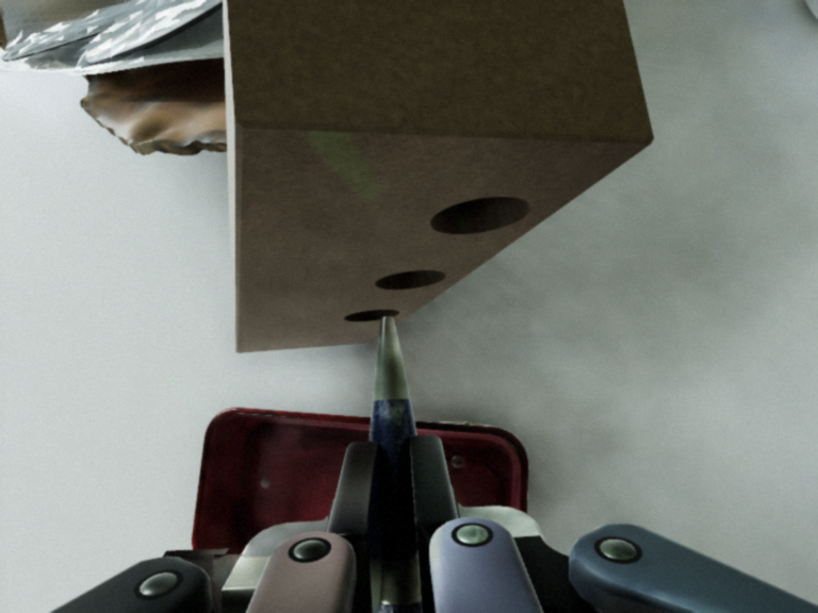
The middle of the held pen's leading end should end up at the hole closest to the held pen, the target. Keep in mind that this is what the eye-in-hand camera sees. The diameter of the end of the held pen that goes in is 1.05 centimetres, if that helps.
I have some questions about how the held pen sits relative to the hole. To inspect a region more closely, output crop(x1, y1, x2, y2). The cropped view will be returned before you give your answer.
crop(250, 210, 550, 510)
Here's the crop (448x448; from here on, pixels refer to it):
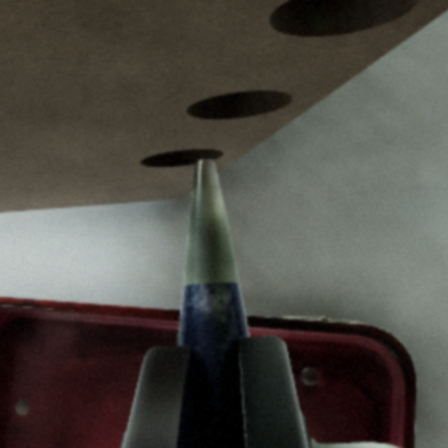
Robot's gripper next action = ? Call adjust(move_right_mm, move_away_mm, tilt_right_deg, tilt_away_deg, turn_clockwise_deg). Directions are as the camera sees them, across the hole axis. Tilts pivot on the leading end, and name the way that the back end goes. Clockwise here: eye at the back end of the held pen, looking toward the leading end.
adjust(6.2, -4.5, 4, 2, 0)
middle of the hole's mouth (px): (239, 105)
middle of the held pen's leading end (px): (205, 160)
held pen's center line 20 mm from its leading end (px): (211, 292)
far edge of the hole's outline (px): (240, 117)
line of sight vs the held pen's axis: 78 deg
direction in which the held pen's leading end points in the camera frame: [-0.06, -0.97, 0.23]
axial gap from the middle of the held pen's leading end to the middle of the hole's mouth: 7 mm
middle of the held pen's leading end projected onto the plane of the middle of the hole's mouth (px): (200, 117)
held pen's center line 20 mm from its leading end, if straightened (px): (220, 291)
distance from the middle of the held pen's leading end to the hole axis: 8 mm
